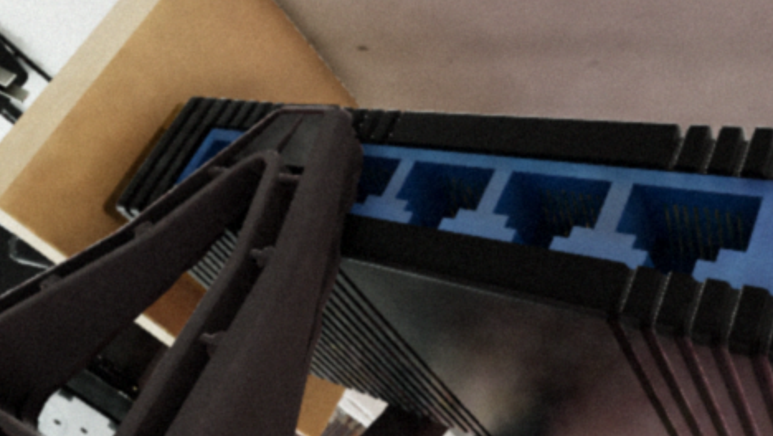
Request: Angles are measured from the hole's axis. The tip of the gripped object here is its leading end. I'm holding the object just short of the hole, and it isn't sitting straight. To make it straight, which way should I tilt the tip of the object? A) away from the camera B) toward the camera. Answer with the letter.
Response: A

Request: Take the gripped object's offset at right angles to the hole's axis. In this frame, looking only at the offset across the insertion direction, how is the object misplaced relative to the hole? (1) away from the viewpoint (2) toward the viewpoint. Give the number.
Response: 2
